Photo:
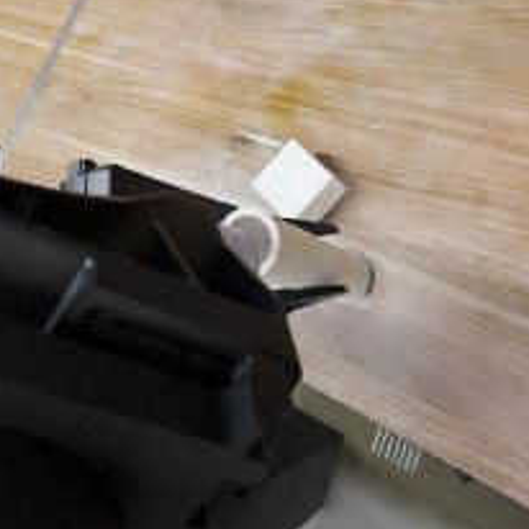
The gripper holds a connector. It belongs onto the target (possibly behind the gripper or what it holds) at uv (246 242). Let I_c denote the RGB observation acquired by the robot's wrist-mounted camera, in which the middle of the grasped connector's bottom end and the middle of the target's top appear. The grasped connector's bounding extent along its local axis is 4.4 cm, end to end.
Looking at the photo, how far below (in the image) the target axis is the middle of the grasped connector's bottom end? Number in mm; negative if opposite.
13
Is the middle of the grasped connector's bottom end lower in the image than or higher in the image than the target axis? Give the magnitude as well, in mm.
Lower, 13 mm
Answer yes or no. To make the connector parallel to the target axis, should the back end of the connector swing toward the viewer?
Yes
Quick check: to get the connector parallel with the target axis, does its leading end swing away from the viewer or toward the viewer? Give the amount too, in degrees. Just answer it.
Away, 26 deg
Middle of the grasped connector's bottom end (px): [230, 275]
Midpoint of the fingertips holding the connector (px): [164, 237]
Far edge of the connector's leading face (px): [204, 266]
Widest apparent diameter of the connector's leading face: 99 px
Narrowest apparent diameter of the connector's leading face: 58 px
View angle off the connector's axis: 52 deg
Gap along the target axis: 10 mm
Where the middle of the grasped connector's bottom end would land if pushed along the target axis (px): [241, 278]
